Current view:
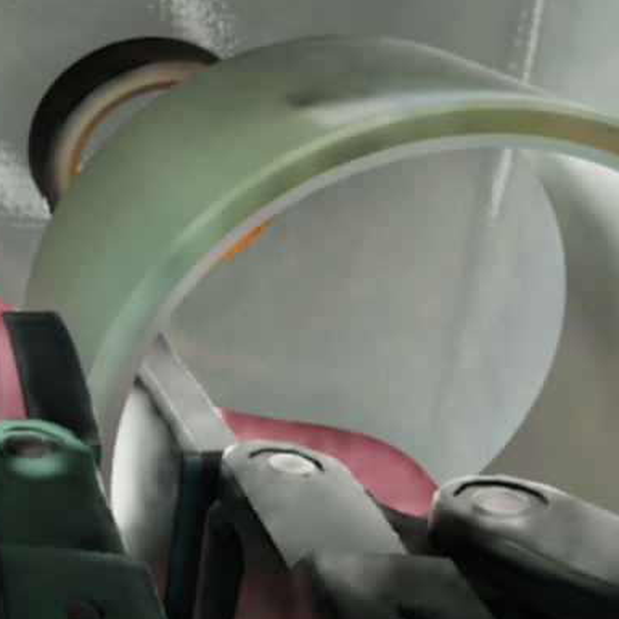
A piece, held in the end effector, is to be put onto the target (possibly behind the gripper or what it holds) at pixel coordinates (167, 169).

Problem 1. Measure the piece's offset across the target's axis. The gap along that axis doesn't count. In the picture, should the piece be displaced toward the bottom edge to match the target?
No

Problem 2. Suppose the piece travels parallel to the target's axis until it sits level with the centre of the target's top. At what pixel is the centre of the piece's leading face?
(193, 201)

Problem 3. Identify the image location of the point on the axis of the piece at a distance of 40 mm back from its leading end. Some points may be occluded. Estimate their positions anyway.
(416, 449)

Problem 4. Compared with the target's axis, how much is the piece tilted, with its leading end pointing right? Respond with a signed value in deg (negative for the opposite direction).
0

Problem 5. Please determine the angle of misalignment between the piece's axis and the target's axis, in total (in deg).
1°
